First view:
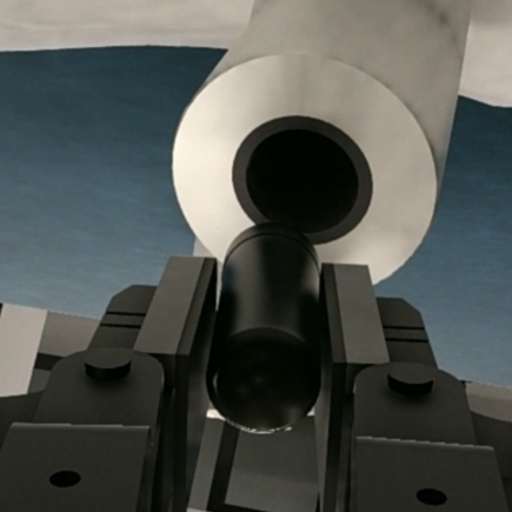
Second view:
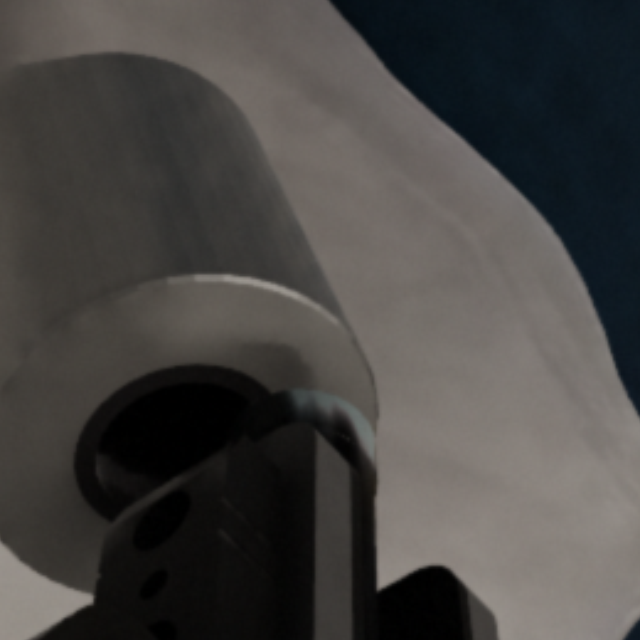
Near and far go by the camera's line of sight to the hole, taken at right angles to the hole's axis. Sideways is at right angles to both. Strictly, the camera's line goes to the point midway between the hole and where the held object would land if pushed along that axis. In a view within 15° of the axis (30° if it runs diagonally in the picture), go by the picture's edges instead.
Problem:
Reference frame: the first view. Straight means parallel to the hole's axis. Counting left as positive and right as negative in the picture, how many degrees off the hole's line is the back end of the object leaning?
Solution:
-6°
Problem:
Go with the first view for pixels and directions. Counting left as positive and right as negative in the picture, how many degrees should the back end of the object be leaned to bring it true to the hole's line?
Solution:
6°
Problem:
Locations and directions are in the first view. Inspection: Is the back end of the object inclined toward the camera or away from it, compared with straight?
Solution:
The back end is inclined 14° toward the camera.
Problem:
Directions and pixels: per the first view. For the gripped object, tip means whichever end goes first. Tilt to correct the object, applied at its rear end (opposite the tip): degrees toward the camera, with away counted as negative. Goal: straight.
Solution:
-14°
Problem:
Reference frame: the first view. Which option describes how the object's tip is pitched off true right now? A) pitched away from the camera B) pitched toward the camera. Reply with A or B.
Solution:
A
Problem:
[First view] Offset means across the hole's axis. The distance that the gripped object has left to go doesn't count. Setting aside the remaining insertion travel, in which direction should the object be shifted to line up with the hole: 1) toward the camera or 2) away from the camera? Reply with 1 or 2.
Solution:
1
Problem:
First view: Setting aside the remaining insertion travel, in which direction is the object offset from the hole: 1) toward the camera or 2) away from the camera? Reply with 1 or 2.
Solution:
2
